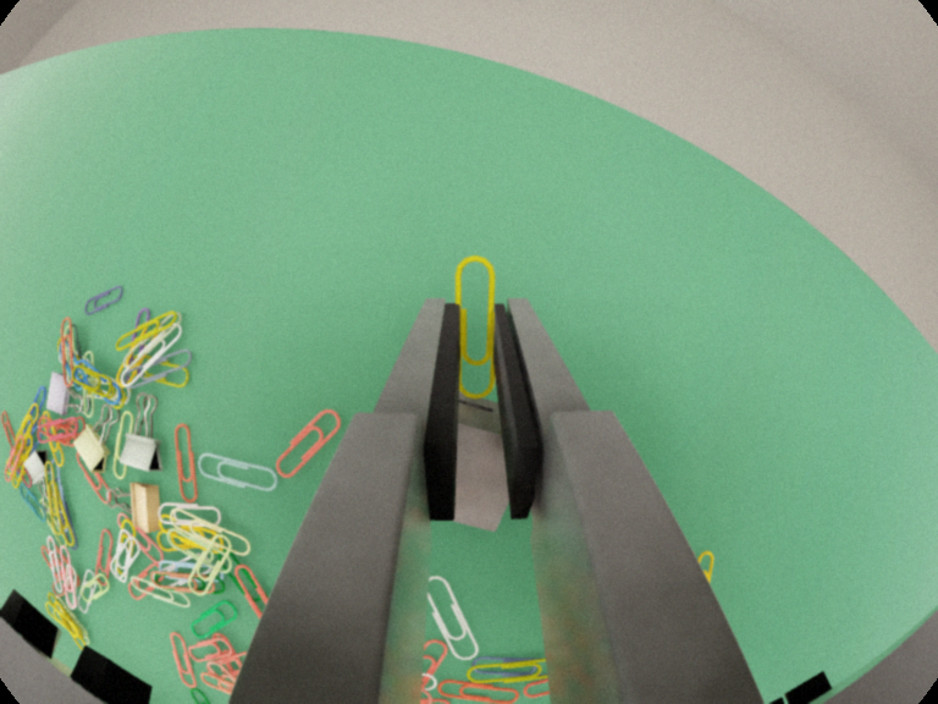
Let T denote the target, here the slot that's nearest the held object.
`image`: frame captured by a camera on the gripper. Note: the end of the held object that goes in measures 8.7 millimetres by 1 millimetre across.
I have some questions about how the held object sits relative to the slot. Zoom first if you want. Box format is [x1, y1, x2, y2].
[400, 240, 600, 440]
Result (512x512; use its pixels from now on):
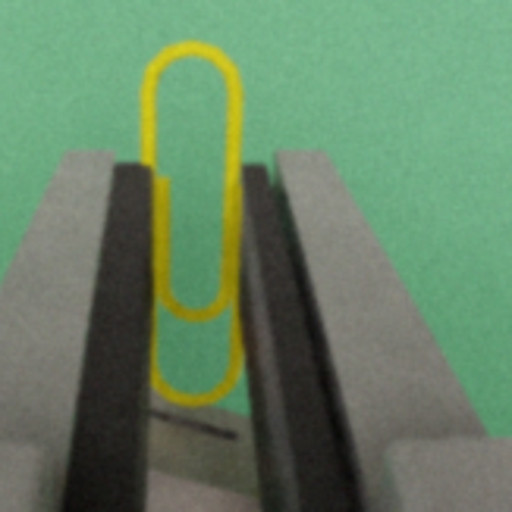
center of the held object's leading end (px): (192, 406)
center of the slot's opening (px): (191, 424)
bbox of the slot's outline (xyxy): [138, 405, 242, 443]
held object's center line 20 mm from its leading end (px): (196, 197)
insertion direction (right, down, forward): [-0.26, 0.90, 0.35]
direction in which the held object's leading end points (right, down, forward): [-0.01, 0.89, 0.46]
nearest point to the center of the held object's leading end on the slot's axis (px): (195, 410)
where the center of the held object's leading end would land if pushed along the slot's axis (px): (187, 420)
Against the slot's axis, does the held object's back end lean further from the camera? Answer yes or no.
no
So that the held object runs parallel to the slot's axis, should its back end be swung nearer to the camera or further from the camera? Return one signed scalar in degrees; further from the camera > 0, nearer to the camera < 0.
8
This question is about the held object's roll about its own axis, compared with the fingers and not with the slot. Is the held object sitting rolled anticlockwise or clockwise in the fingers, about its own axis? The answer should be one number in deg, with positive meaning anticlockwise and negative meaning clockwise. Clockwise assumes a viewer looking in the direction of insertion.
-3
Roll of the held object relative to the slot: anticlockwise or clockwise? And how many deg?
5 deg anticlockwise
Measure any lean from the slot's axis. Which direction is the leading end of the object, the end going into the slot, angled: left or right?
right
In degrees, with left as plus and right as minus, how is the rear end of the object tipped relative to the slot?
+13°
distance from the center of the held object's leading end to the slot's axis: 0.6 mm
